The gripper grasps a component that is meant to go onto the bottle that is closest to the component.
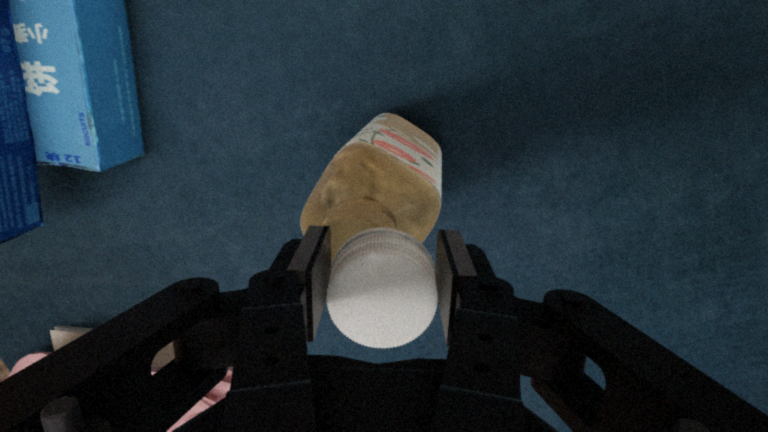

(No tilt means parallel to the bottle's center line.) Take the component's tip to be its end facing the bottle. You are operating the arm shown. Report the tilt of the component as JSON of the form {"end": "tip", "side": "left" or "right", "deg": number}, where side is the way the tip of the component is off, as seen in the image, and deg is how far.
{"end": "tip", "side": "left", "deg": 6}

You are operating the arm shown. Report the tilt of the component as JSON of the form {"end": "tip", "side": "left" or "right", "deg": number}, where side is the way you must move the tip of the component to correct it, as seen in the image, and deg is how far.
{"end": "tip", "side": "right", "deg": 6}

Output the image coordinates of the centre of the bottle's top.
(351, 251)

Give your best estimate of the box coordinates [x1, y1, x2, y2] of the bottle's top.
[312, 213, 391, 288]

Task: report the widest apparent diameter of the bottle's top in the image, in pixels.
81 px

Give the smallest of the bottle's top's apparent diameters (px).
73 px

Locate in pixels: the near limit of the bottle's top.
(364, 215)

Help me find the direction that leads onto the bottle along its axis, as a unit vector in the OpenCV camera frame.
[0.12, -0.32, 0.94]

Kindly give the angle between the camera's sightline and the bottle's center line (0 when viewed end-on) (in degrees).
26 degrees

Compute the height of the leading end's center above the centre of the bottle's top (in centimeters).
1.58 cm

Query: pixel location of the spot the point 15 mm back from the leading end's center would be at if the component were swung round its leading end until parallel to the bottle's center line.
(377, 296)

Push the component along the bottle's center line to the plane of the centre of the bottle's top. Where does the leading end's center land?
(387, 258)
